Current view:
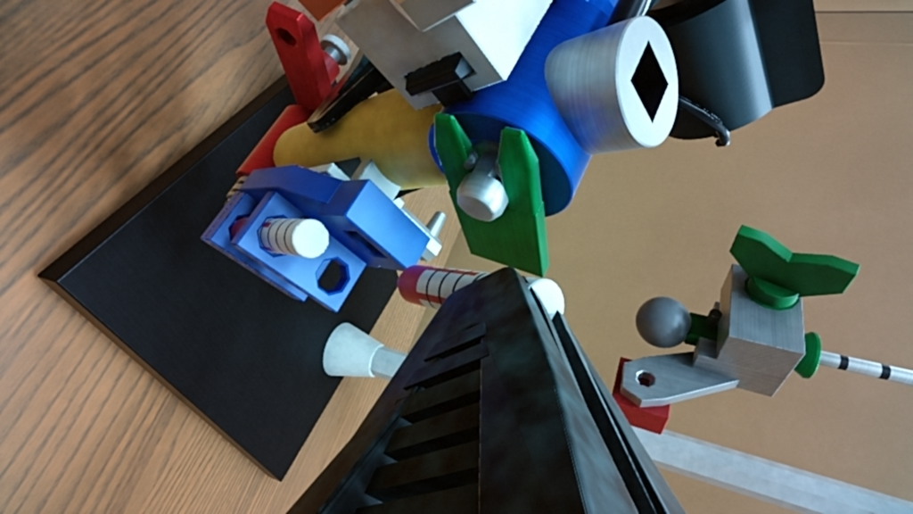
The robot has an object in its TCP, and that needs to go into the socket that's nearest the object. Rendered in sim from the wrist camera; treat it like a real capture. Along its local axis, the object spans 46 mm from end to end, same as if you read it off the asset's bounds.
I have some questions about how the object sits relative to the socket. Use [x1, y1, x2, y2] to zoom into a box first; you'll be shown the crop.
[310, 130, 590, 410]
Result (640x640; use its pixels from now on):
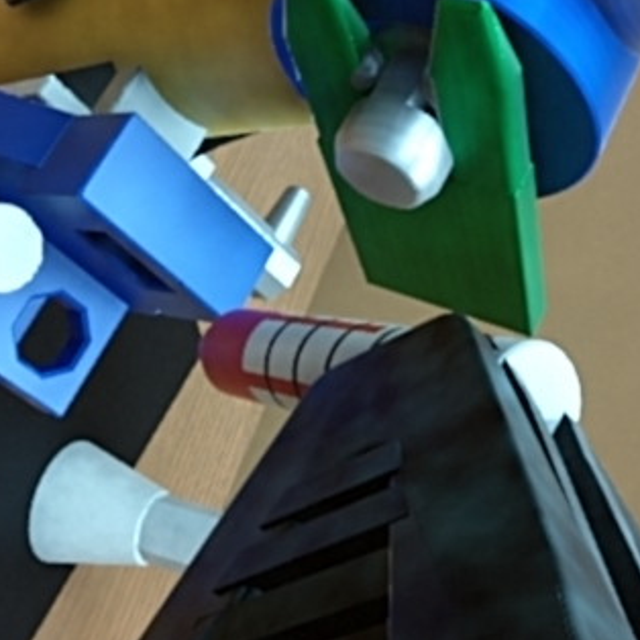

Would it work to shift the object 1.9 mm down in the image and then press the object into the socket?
Not yet. Tilt the object's back end 11 degrees away from the camera, pivoting on its leading end. Then make that move, and slide it straight in.

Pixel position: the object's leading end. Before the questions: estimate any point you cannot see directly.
(227, 350)

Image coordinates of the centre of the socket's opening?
(52, 334)

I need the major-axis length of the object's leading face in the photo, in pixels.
76

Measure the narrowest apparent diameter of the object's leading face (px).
67

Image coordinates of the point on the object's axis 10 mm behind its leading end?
(275, 359)

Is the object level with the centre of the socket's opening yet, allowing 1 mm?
No

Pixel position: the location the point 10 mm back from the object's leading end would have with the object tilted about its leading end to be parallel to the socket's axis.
(291, 361)

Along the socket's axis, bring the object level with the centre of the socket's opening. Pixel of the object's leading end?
(56, 319)

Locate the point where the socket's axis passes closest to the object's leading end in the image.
(222, 368)

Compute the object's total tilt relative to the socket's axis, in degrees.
11
